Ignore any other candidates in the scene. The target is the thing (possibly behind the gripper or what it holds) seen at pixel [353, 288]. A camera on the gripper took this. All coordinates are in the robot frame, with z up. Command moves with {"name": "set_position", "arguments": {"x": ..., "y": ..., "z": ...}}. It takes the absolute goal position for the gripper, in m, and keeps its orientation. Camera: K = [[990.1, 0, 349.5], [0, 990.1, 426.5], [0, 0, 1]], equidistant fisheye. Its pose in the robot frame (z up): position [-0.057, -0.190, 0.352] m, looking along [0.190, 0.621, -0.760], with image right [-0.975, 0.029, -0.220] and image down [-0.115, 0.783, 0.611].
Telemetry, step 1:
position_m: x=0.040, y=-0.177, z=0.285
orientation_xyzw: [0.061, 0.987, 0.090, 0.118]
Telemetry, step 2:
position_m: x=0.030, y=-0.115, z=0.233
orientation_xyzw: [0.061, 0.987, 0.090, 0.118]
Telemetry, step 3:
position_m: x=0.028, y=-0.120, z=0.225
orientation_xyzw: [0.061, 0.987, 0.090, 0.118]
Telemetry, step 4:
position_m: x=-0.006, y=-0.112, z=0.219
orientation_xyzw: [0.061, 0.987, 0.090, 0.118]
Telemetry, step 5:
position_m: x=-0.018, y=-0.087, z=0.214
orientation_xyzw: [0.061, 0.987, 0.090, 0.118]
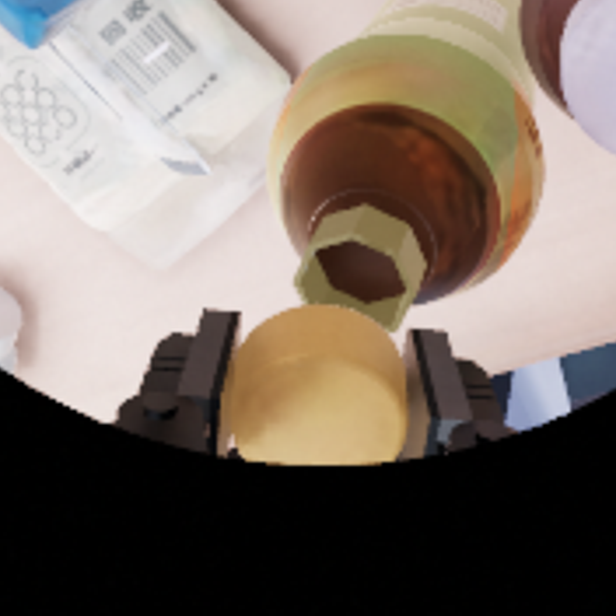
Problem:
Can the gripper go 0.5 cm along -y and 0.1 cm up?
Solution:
{"name": "set_position", "arguments": {"x": -0.018, "y": -0.092, "z": 0.215}}
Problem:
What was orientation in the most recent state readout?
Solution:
[0.061, 0.987, 0.090, 0.118]
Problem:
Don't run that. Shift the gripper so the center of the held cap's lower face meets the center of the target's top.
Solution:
{"name": "set_position", "arguments": {"x": -0.018, "y": -0.089, "z": 0.186}}
